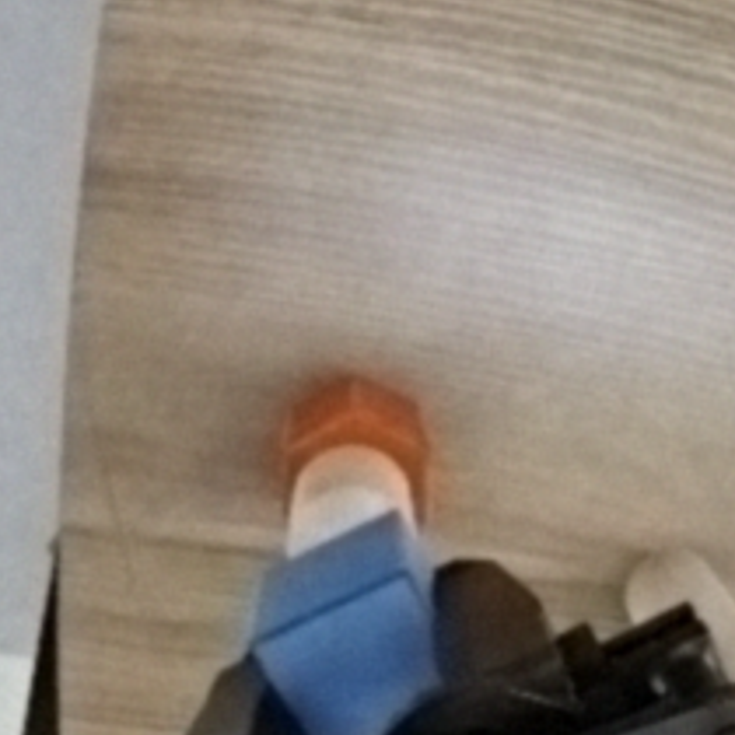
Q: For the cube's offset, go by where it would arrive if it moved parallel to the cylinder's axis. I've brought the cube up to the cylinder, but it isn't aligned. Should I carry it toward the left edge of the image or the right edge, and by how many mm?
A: The left edge, 2 mm

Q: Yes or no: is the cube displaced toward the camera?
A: Yes

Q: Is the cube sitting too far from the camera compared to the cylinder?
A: No
